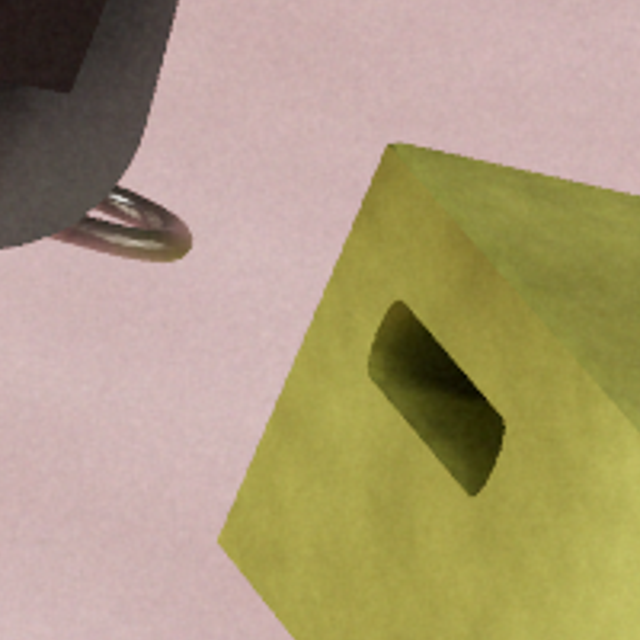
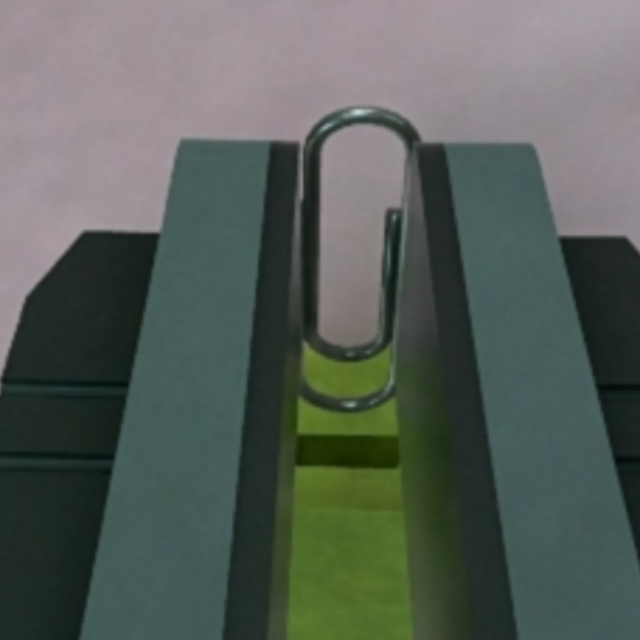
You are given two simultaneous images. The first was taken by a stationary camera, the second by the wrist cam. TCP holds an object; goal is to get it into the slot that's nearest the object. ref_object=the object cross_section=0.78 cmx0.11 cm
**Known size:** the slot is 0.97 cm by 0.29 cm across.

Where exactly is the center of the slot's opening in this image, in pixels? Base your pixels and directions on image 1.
(435, 397)
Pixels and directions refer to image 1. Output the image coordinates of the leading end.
(189, 239)
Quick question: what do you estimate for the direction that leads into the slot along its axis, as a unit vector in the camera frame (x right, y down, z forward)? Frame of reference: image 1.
[0.84, 0.21, 0.51]
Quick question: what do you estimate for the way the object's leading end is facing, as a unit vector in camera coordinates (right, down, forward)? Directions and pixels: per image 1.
[0.91, 0.27, 0.30]
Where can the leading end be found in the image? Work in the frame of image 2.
(344, 409)
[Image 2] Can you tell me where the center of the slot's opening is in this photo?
(343, 451)
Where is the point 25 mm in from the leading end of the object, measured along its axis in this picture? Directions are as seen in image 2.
(355, 153)
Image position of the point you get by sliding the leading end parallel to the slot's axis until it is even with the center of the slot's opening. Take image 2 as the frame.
(369, 481)
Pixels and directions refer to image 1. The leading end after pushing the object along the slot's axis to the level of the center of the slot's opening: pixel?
(436, 292)
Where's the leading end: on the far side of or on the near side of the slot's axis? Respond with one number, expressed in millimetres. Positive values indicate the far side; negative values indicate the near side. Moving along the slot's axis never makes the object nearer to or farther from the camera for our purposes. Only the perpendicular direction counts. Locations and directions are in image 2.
-3.4
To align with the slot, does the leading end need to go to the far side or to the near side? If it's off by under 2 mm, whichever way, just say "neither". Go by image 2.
Far side
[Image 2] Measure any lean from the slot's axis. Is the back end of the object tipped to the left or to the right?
right
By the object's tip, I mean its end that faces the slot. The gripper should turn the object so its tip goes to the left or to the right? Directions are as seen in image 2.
So the tip goes to the right.
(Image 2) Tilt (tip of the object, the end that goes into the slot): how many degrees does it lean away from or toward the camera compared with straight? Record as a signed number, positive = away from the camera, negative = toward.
4°
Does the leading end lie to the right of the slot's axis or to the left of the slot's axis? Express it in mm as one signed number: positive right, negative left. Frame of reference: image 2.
1.1
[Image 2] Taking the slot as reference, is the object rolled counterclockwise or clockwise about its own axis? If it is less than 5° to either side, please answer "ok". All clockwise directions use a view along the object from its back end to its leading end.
Counterclockwise
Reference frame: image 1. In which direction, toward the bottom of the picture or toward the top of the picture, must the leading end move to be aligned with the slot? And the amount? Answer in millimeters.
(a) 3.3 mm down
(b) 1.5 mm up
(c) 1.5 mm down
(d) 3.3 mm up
a
